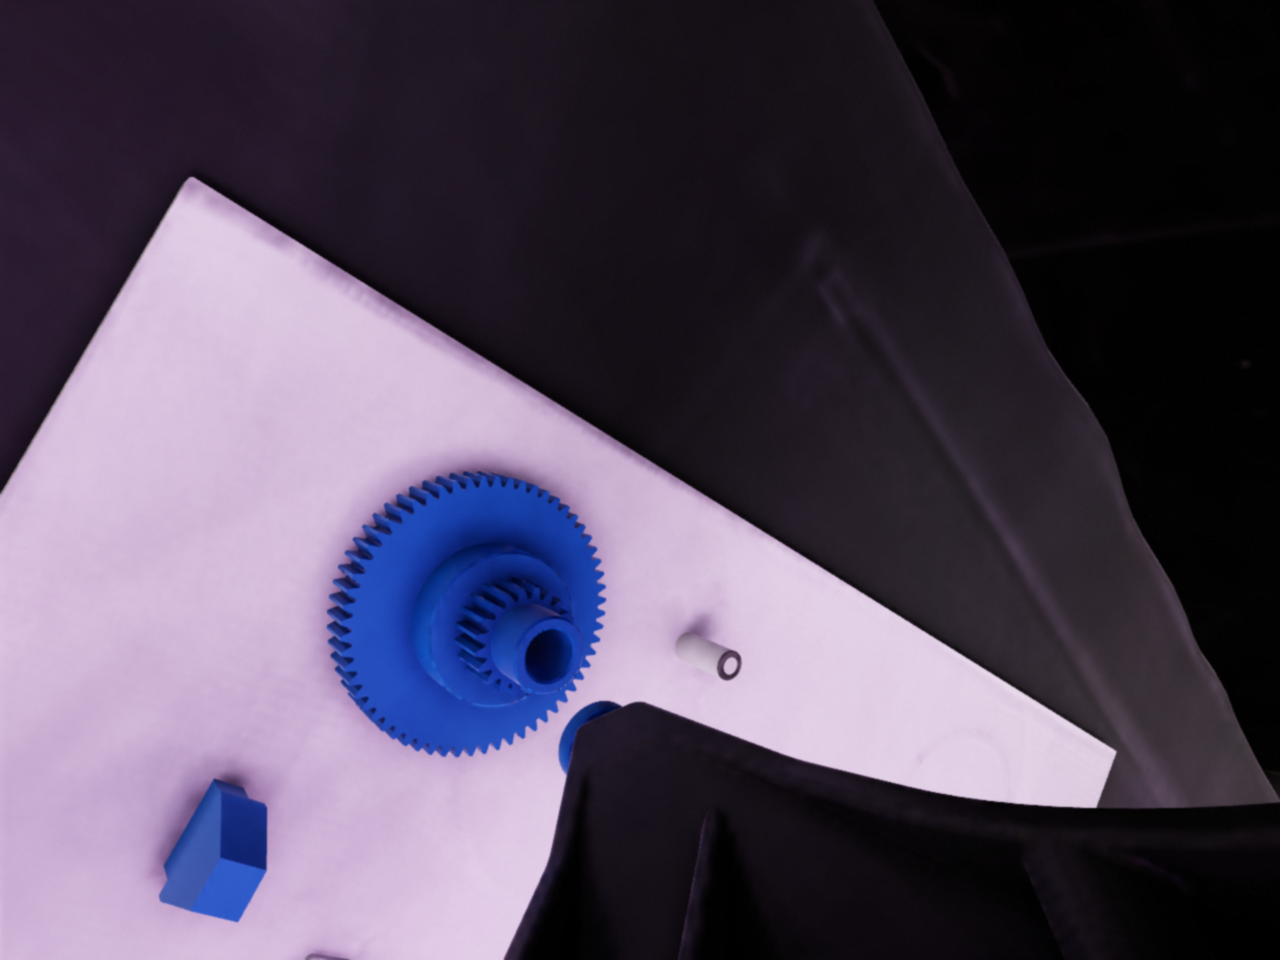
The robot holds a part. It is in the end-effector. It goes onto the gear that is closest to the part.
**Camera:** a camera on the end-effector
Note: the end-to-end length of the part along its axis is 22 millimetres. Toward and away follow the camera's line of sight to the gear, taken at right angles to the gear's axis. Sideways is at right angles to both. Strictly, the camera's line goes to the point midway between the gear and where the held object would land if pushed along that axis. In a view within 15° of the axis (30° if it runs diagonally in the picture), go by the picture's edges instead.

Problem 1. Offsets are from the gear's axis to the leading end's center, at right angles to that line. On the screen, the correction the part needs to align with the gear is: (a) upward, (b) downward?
(a) upward
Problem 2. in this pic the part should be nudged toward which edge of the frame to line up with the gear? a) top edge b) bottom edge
a
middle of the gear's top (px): (550, 655)
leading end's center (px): (595, 741)
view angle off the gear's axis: 33°
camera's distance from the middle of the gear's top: 18.1 cm
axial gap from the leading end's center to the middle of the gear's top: 23.4 mm
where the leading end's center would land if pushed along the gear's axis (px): (531, 698)
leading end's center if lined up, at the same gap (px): (615, 693)
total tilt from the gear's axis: 1°
